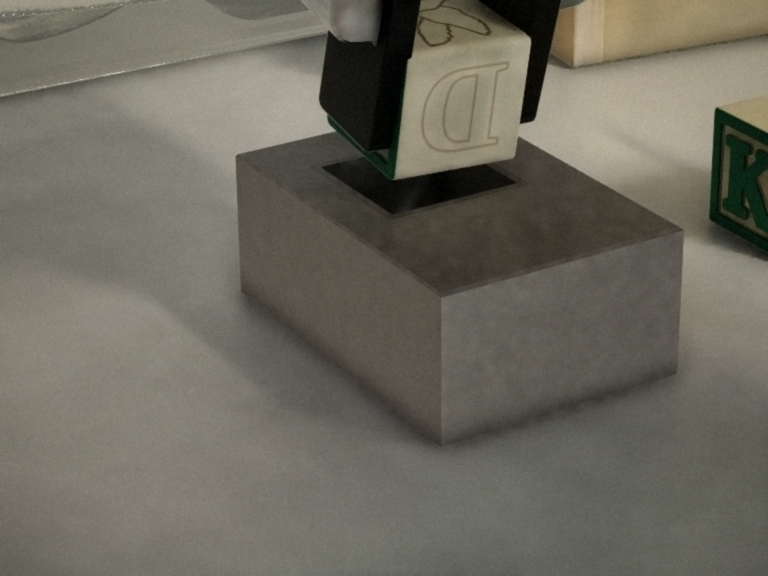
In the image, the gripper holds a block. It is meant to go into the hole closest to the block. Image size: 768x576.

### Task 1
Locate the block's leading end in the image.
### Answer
(419, 142)
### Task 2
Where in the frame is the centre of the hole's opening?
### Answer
(418, 175)
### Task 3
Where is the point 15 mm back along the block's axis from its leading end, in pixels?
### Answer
(427, 79)
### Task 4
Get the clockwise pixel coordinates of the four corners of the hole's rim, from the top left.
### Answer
(320, 167), (441, 137), (517, 182), (392, 214)
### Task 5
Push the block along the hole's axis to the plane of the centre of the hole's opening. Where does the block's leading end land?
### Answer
(419, 173)
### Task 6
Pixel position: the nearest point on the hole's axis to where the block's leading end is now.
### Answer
(417, 143)
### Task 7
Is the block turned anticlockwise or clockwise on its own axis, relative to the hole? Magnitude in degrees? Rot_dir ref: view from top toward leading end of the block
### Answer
clockwise, 1.2 degrees
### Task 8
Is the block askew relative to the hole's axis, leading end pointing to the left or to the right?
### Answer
left
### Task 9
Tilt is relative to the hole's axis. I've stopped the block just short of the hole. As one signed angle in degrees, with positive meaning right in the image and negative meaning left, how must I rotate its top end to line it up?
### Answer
-6.2°
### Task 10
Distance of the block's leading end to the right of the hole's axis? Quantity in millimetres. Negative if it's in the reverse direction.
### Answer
0
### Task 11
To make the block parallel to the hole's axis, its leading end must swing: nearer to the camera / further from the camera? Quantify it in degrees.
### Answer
nearer, 4.4 degrees
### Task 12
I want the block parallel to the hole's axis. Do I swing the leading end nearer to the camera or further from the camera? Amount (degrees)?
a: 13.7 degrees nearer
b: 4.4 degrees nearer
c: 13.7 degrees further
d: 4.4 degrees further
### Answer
b
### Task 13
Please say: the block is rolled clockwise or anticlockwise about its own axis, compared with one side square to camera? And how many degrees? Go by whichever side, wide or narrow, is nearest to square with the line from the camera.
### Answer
anticlockwise, 33.5 degrees
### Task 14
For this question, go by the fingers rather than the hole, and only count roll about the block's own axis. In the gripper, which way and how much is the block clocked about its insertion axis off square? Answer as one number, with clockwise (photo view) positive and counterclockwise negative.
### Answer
1.6°
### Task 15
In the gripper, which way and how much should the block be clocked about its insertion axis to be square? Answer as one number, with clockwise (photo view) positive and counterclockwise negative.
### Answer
-1.6°
